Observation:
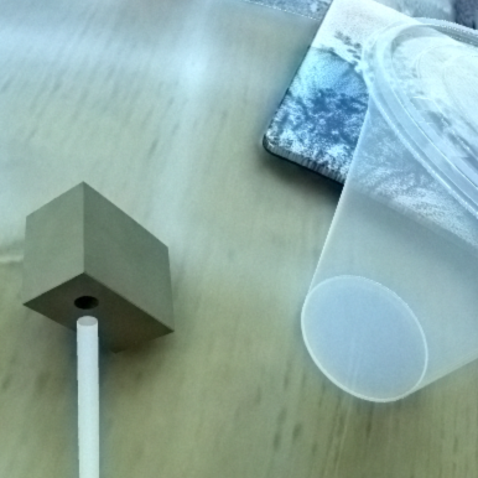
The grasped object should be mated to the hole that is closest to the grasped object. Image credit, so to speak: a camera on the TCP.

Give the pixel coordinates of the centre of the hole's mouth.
(86, 302)
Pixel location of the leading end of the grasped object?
(87, 321)
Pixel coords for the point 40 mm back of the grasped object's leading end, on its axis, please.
(88, 438)
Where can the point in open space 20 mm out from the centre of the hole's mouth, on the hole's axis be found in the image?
(86, 358)
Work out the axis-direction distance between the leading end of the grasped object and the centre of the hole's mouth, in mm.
5.0 mm
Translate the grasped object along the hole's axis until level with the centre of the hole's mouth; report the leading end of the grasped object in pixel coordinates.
(87, 307)
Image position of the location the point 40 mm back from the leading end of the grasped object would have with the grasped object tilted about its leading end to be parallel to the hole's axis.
(88, 438)
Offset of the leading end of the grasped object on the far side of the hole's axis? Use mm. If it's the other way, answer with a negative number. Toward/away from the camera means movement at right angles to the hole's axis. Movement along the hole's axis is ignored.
3.2
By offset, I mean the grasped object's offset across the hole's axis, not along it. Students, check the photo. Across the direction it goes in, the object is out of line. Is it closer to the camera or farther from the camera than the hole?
Farther
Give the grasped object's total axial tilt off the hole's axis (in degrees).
0 deg
